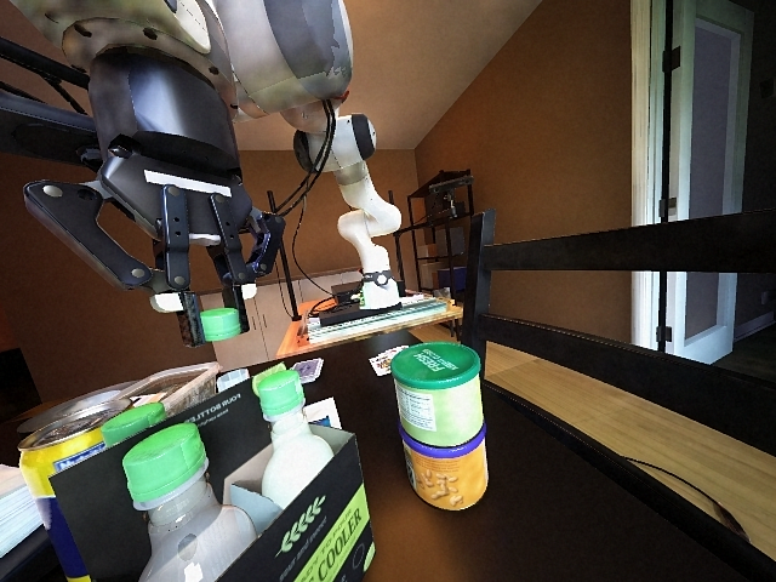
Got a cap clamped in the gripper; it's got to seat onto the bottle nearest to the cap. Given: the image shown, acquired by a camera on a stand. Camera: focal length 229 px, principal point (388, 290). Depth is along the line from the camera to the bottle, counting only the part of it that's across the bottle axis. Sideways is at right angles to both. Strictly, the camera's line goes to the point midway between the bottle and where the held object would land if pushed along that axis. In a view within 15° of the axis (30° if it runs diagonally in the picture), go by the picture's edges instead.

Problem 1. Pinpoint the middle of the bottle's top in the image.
(232, 375)
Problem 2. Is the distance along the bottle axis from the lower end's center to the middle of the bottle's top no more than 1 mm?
No
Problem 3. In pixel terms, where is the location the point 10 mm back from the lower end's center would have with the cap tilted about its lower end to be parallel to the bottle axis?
(217, 321)
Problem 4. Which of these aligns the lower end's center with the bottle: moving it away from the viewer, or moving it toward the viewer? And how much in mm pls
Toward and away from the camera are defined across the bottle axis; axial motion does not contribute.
Hard to tell from this view: somewhere between 5.0 mm toward and 7.0 mm away. A closer look or another angle would help.
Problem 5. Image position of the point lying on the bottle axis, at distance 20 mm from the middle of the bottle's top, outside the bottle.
(226, 350)
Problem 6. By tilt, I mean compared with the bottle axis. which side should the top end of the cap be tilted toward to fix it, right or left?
left
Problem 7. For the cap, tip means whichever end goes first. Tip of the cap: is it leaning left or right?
Left.
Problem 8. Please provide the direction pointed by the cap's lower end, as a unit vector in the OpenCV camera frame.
[-0.02, 0.98, 0.18]
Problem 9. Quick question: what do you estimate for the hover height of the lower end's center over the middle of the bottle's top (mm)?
32.6
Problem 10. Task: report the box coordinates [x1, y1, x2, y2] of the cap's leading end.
[198, 328, 240, 341]
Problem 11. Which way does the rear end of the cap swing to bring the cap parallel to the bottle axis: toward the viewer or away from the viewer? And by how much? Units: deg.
8 deg away
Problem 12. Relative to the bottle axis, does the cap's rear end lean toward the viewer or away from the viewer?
Toward
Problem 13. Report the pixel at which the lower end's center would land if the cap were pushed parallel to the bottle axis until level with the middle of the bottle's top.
(231, 375)
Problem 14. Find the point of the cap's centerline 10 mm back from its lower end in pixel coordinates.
(219, 321)
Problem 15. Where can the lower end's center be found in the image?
(220, 334)
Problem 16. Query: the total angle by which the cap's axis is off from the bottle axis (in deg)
10
